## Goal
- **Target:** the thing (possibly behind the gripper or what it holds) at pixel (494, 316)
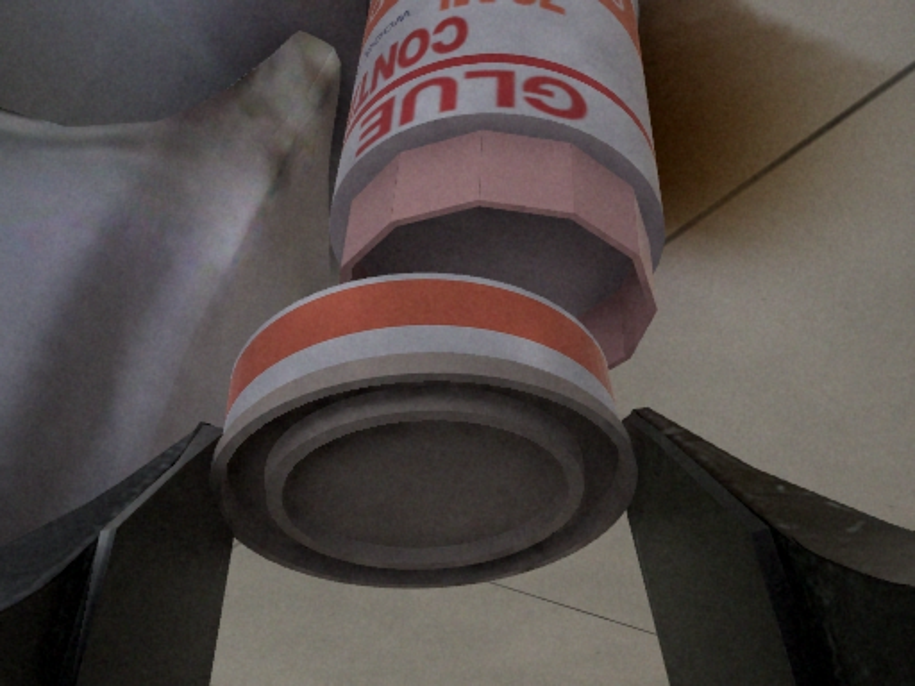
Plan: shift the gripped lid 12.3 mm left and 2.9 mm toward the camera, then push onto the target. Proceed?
No. That move goes the wrong way. Tilt the gripped lid's rear end 6° left and 4° away from the camera, pivoting on its leading end. Move the gripped lid 12.3 mm right and 2.9 mm toward the camera. Then slide it straight on.
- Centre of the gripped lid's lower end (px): (423, 403)
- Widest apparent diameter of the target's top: 318 px
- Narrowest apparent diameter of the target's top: 197 px
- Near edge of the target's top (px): (506, 200)
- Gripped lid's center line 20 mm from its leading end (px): (427, 501)
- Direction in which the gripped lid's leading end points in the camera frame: [-0.06, -0.77, 0.64]
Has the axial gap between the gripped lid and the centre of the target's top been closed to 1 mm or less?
No
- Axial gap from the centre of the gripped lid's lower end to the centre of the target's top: 18.8 mm
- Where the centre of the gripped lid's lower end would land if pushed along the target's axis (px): (429, 322)
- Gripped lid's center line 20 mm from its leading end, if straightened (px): (414, 504)
